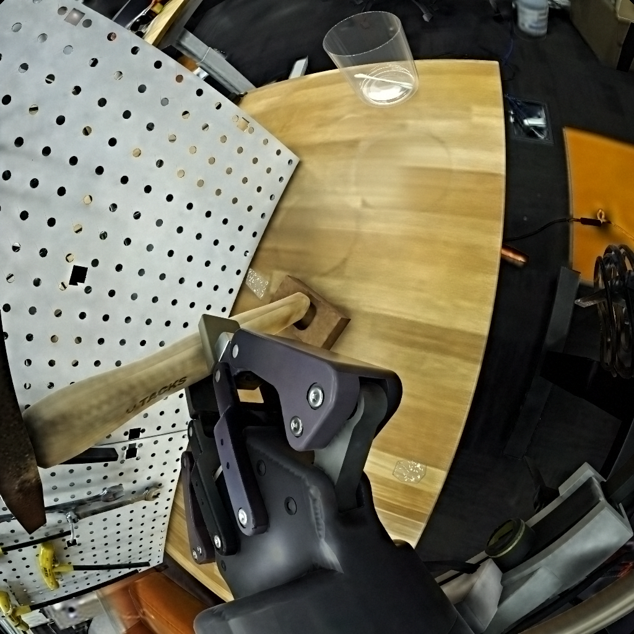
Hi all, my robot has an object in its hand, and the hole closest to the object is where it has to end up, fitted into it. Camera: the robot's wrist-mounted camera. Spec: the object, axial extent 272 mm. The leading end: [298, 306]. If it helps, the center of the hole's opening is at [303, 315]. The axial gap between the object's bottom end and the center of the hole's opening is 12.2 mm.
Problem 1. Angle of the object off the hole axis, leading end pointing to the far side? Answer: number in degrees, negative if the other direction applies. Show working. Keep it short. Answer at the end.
Leading end at [298, 306]
50 mm back along its center line: [277, 316]
If it were straight, that would be at [267, 300]
The difference has a component of 11.0 px to the near side
At about 0.98 px/mm, that's 11.0 / 0.98 = 11.2 mm
Its tail end leans asin(11.2 / 50) = 13° that way, so its leading end points to the far side
So: 13

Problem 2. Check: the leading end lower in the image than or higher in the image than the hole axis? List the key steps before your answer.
Leading end at [298, 306], hole at [303, 315]
Gap along the axis ≈ 12.2 mm
Pushed straight in, it lands at [305, 307]
Its miss has a component of 7.9 px toward the top of the picture
Scale that way ≈ 1.0 px/mm
Offset = 7.9 / 1.0 = 7.9 mm
So: higher

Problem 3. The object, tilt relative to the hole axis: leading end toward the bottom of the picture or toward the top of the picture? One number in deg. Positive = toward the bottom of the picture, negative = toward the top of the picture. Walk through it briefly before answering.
Leading end at [298, 306]
50 mm back along its center line: [277, 316]
If it were straight, that would be at [267, 300]
The difference has a component of 14.1 px toward the bottom of the picture
At about 1.22 px/mm, that's 14.1 / 1.22 = 11.6 mm
Its tail end leans asin(11.6 / 50) = 13° that way, so its leading end points toward the top of the picture
So: -13
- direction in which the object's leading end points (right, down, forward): [0.28, -0.19, 0.94]
